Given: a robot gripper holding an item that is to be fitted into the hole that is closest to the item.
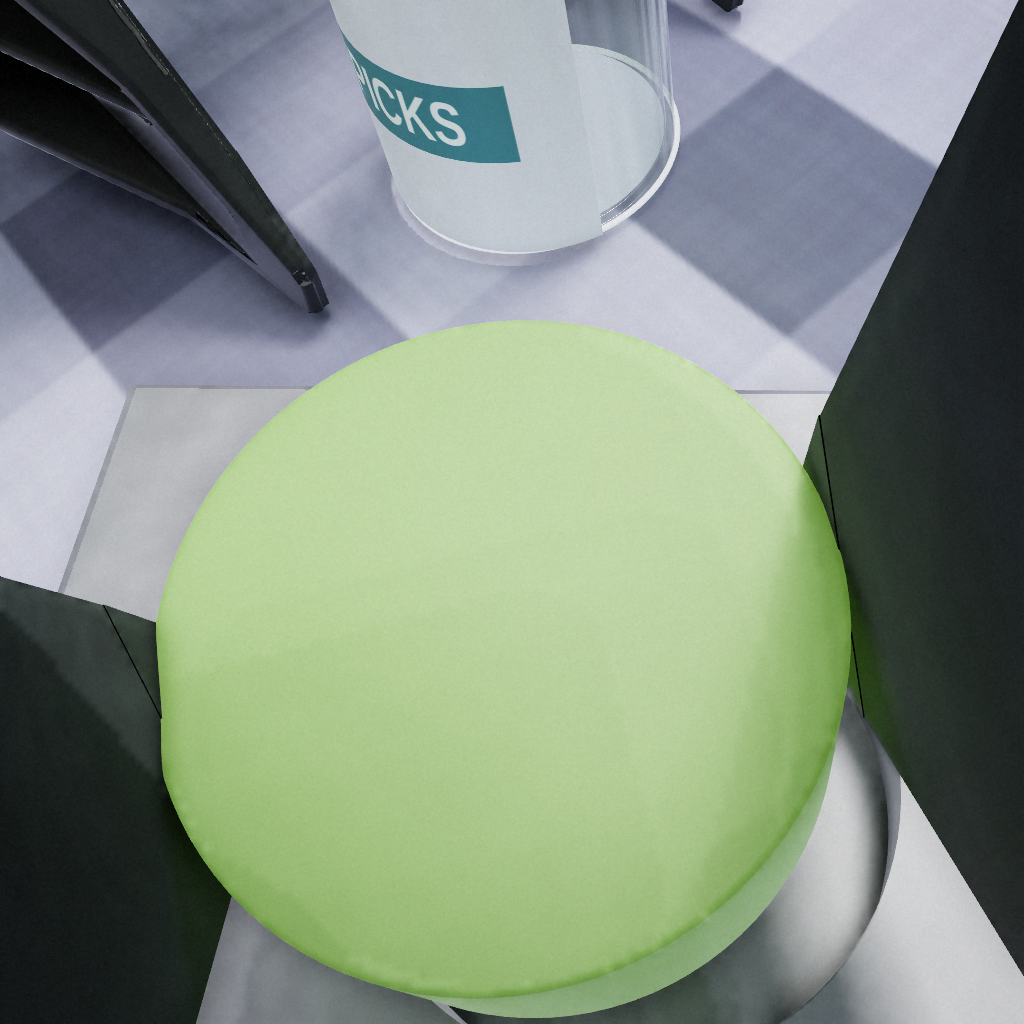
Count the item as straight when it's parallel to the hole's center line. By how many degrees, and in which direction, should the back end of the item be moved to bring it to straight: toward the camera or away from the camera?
3.7°, away from the camera

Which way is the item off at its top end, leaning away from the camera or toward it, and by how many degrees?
Toward the camera, 3.7°

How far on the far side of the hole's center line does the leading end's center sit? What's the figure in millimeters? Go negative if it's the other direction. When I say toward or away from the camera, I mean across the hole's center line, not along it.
2.0

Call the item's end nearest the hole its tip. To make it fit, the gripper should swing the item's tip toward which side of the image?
Left

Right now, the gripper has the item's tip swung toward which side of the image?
Right

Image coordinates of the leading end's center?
(535, 704)

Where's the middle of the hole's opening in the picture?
(611, 768)

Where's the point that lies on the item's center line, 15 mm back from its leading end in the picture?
(500, 645)

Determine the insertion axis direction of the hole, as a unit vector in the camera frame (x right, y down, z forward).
[0.18, 0.49, 0.85]

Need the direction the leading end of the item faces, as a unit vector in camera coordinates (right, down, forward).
[0.19, 0.43, 0.88]

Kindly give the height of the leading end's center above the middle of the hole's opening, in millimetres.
16.9 mm

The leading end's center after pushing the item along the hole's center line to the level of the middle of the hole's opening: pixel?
(563, 766)
